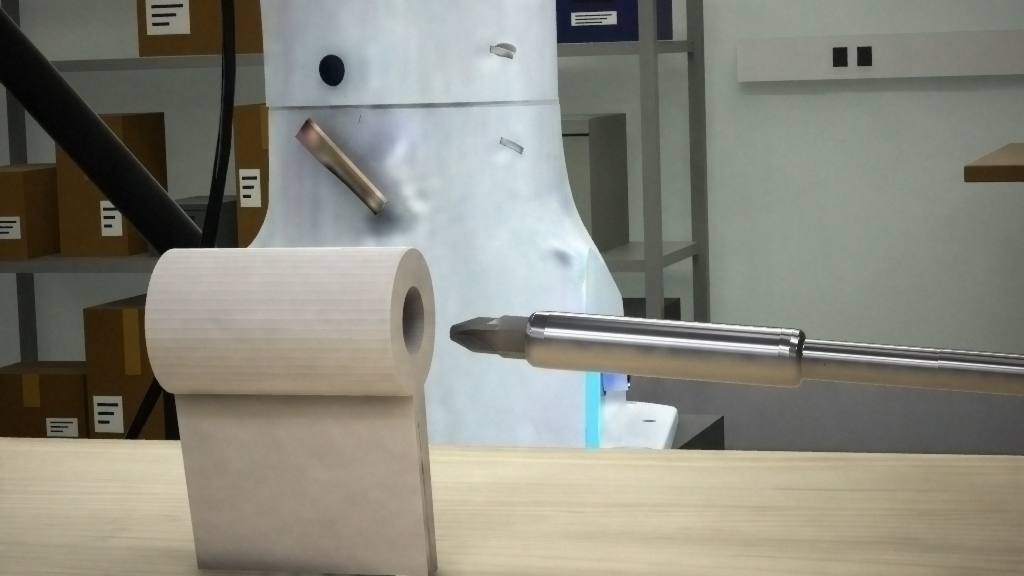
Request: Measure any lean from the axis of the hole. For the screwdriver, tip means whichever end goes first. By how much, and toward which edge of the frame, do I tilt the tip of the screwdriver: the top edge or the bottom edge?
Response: 4° toward the bottom edge
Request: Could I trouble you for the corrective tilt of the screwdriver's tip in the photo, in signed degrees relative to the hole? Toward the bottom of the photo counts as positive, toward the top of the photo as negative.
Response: +4°
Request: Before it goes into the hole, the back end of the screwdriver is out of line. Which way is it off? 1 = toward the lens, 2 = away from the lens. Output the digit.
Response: 2
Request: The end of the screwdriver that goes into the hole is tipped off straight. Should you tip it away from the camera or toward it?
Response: away
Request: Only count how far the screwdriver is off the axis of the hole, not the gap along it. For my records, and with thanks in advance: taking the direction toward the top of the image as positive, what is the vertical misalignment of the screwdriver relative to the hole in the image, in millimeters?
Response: -2.0 mm
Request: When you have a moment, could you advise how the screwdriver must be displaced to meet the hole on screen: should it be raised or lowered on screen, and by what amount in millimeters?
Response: Raised, 2.0 mm
